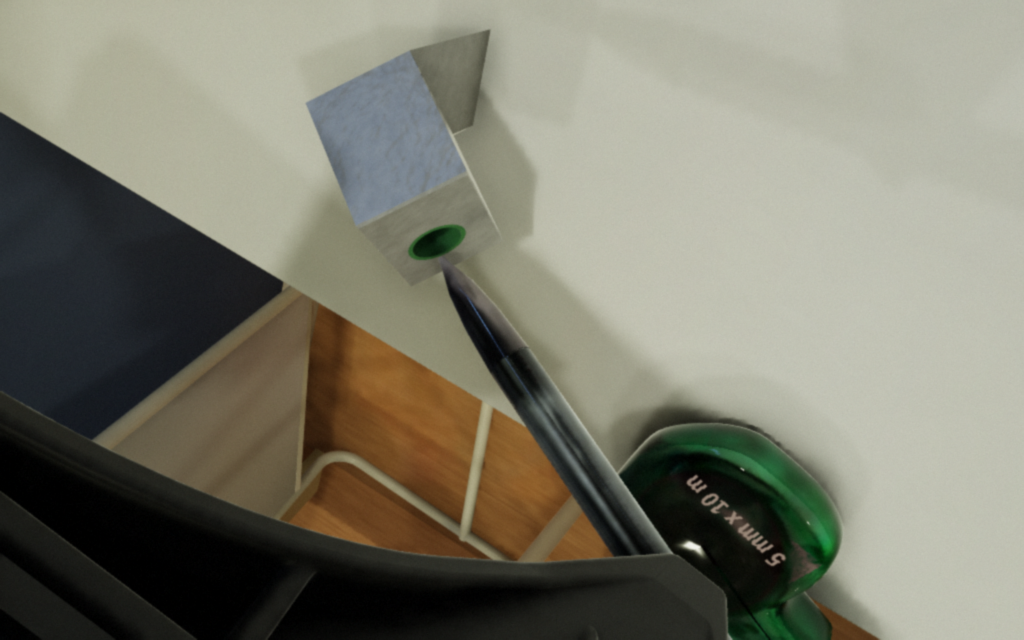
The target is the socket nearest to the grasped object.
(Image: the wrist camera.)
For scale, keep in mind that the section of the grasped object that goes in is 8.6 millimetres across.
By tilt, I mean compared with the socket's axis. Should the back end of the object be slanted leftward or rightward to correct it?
It should be slanted leftward.

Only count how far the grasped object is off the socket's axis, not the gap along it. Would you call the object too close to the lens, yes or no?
Yes

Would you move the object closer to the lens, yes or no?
No
